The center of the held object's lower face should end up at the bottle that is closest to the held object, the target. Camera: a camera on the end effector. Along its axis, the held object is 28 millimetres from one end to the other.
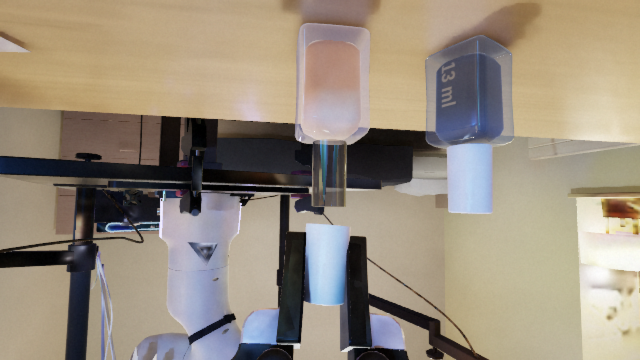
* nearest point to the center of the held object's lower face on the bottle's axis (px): [328, 225]
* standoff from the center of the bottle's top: 7.1 mm
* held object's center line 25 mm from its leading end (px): [323, 293]
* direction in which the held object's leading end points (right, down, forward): [0.08, -0.98, 0.17]
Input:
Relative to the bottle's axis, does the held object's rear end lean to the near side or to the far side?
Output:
near side
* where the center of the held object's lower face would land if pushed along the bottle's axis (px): [328, 206]
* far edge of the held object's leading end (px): [328, 225]
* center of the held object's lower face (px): [328, 225]
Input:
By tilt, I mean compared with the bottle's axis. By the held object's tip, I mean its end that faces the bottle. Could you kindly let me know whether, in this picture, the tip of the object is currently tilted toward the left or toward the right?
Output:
The tip is tilted toward the right.
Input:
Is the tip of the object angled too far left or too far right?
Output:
Too far right
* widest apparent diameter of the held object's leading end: 45 px
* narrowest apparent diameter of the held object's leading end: 1 px
